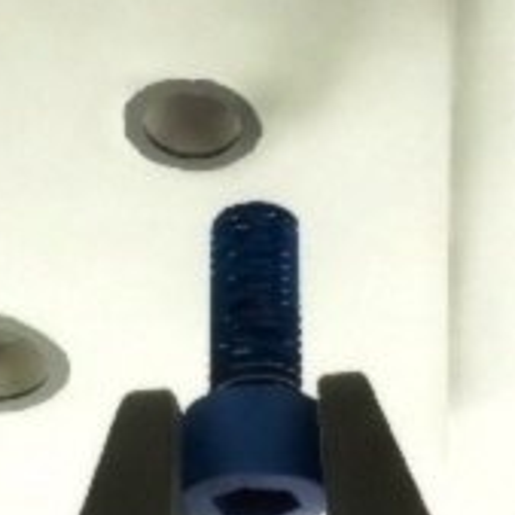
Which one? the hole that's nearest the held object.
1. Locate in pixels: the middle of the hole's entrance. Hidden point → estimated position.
(191, 127)
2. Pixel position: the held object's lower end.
(254, 223)
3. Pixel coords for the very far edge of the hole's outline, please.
(191, 159)
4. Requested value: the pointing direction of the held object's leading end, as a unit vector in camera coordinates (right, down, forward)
[-0.04, -0.85, 0.52]
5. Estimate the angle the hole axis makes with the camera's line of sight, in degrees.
46.9
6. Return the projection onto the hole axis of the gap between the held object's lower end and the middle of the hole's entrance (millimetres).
9
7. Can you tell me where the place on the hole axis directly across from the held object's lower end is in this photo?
(187, 197)
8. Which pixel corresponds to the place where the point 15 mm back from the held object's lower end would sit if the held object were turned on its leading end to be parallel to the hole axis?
(251, 358)
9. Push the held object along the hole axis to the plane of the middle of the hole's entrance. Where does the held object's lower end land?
(256, 153)
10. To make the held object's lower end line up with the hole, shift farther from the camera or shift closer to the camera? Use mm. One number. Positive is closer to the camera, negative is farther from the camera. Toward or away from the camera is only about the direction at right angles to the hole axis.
3
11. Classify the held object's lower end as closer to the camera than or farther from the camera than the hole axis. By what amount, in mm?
3 mm farther
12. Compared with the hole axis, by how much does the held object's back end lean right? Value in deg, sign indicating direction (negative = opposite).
1.4
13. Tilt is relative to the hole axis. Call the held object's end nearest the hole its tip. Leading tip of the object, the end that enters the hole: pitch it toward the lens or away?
Away
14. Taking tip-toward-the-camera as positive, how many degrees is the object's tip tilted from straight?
4.2 degrees
